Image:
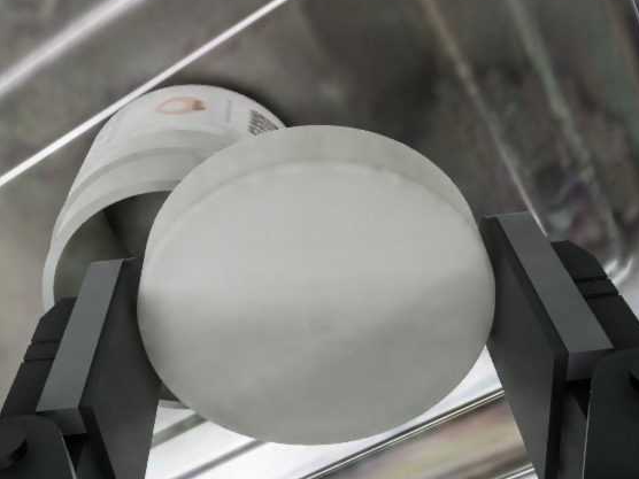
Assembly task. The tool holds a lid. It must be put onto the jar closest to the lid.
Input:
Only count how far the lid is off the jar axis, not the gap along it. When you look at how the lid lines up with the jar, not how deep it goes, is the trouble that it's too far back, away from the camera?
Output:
No
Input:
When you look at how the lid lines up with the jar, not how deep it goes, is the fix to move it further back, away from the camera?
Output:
Yes
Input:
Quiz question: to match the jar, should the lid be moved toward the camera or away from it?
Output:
Away from it
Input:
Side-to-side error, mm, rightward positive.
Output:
21.5 mm
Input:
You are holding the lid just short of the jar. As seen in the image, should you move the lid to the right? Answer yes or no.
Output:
No
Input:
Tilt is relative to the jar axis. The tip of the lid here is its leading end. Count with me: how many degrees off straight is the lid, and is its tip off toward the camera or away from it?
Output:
4 degrees, toward the camera.
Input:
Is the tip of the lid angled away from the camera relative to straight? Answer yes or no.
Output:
no
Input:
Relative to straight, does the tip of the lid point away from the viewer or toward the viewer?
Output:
toward
